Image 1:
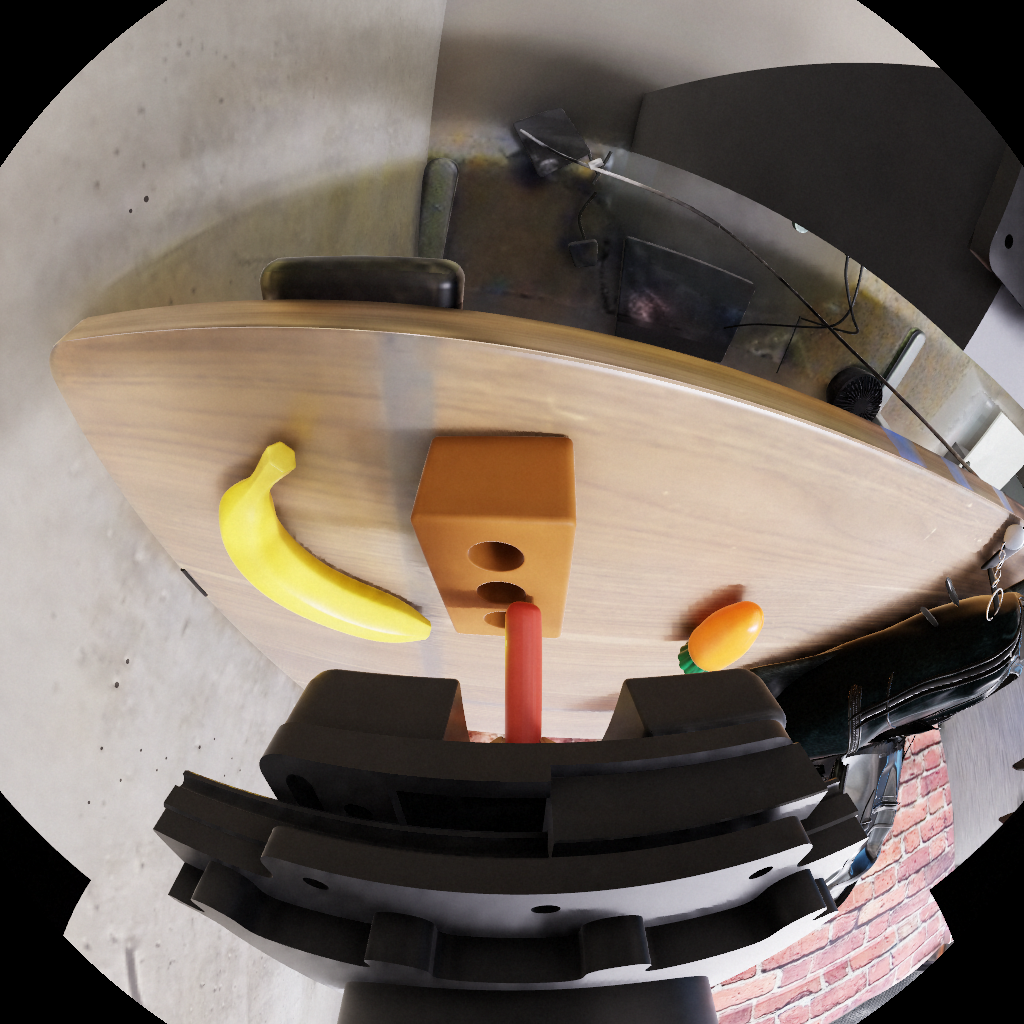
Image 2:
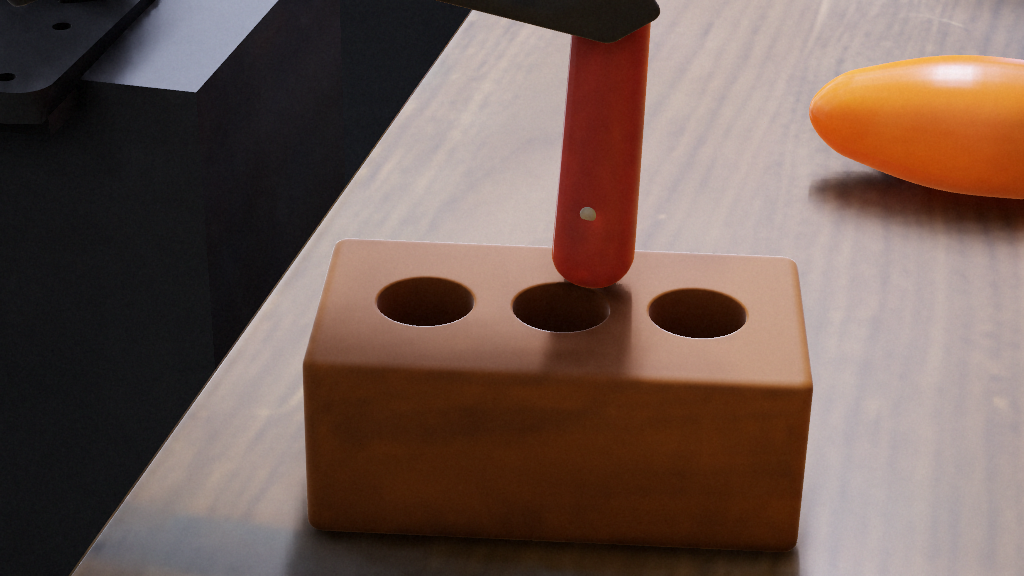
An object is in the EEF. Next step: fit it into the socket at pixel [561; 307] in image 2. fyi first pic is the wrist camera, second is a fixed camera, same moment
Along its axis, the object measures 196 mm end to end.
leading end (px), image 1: (523, 604)
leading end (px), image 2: (591, 279)
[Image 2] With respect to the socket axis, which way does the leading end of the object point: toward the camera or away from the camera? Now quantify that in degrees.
1° away
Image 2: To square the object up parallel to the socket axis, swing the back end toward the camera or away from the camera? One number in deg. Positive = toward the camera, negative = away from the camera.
-1
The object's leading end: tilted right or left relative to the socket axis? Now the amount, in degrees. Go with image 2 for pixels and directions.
1° left
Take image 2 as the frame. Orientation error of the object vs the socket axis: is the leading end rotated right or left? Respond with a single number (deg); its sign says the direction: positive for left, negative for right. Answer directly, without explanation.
1
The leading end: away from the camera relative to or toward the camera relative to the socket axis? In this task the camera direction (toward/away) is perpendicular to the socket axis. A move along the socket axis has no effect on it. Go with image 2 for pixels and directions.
away
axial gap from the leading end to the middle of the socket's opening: 1.7 mm
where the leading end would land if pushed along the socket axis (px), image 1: (523, 600)
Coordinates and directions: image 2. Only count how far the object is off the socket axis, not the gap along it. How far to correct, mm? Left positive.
6.0 mm
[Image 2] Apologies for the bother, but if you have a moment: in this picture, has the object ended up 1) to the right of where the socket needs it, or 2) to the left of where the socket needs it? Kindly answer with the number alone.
1
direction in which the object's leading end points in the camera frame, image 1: [0.09, -0.79, 0.60]
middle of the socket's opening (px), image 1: (501, 593)
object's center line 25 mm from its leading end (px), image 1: (518, 661)
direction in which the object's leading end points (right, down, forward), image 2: [-0.03, 0.86, 0.51]
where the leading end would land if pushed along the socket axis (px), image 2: (591, 286)
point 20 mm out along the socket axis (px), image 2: (563, 220)
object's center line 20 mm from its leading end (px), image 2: (596, 194)
